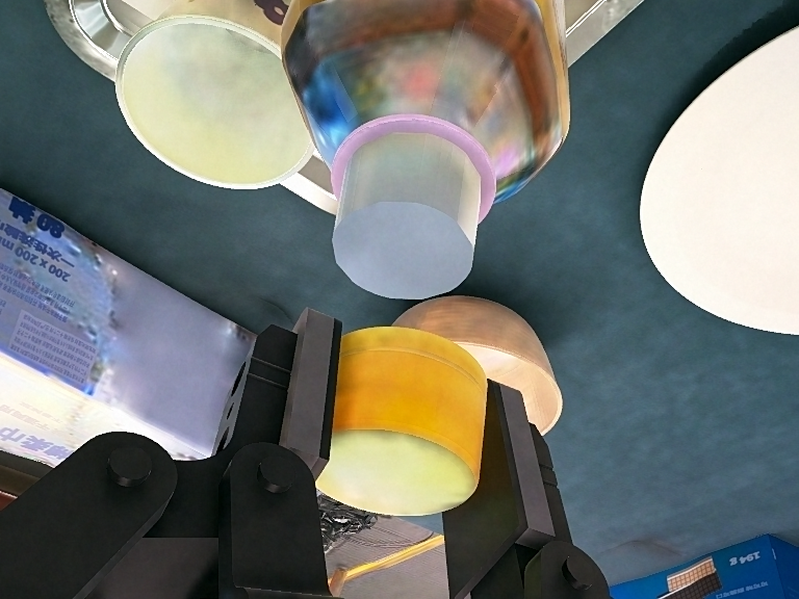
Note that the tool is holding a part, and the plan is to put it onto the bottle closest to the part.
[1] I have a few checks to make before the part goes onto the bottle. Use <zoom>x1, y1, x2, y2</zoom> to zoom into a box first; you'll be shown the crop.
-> <zoom>140, 149, 590, 599</zoom>
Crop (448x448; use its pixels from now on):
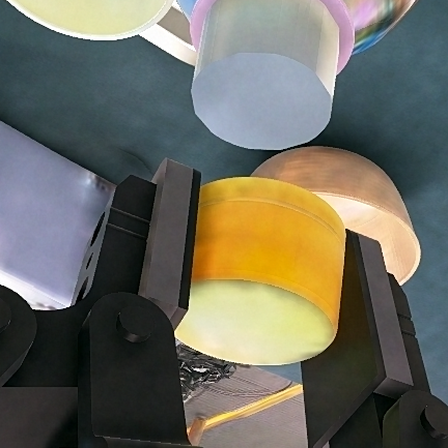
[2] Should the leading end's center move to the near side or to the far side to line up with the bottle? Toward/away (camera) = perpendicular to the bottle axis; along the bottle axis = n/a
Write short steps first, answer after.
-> Leading end at [261, 228], bottle at [261, 104]
Gap along the axis ≈ 18.0 mm
Pushed straight on, it lands at [270, 156]
Its miss has a component of 50.0 px to the far side
Scale that way ≈ 3.34 px/mm
Offset = 50.0 / 3.34 = 15.0 mm
Answer: near side
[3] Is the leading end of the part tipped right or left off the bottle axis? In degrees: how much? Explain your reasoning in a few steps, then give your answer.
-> Leading end at [261, 228]
20 mm back along its center line: [246, 323]
If it were straight, that would be at [249, 323]
The difference has a component of 2.4 px left
At about 5.77 px/mm, that's 2.4 / 5.77 = 0.4 mm
Its tail end leans asin(0.4 / 20) = 1° that way, so its leading end points right
Answer: right, 1°
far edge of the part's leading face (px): [254, 272]
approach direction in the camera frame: [0.11, -0.76, 0.64]
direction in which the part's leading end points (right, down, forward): [0.13, -0.76, 0.64]
